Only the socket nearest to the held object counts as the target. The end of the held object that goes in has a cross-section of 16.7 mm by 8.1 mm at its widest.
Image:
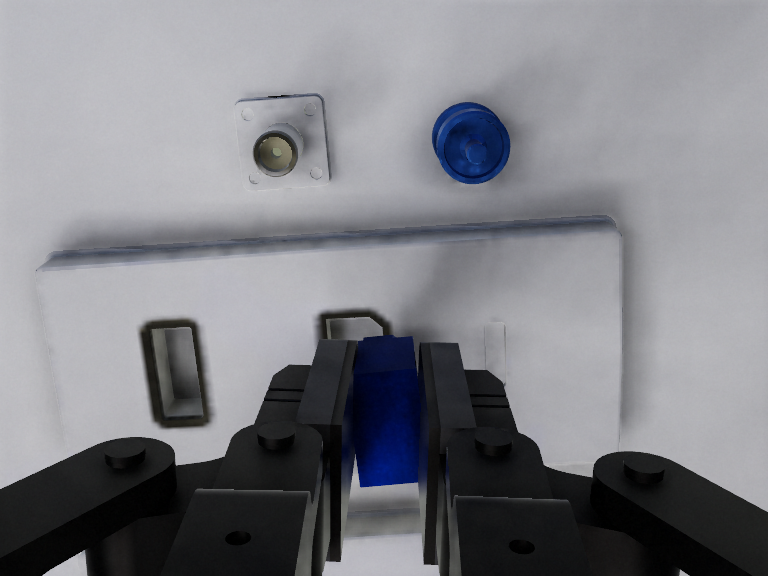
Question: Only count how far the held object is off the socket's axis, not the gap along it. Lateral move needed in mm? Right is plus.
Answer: -6.1 mm

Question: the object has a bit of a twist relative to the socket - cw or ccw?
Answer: ccw

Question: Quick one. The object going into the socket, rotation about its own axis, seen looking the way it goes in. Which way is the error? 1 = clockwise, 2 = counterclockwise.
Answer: 2
